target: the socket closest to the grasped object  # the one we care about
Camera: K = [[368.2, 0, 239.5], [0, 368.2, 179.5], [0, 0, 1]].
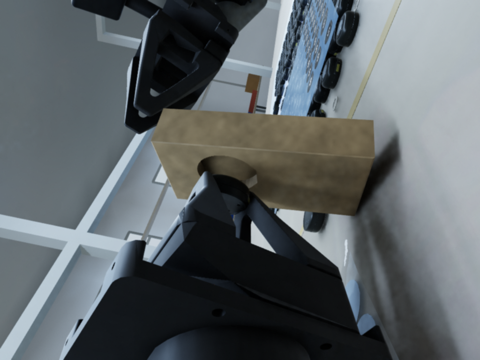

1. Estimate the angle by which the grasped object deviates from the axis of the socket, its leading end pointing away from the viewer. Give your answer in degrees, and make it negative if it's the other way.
-6
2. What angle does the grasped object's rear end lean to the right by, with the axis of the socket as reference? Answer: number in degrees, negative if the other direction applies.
-2
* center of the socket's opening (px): (227, 174)
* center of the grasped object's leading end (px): (226, 183)
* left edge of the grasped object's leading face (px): (204, 177)
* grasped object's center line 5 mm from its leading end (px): (224, 191)
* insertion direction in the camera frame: [0.17, -0.82, 0.54]
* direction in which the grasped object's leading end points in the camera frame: [0.21, -0.87, 0.45]
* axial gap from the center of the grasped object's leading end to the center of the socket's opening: 6.3 mm
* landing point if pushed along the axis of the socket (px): (228, 174)
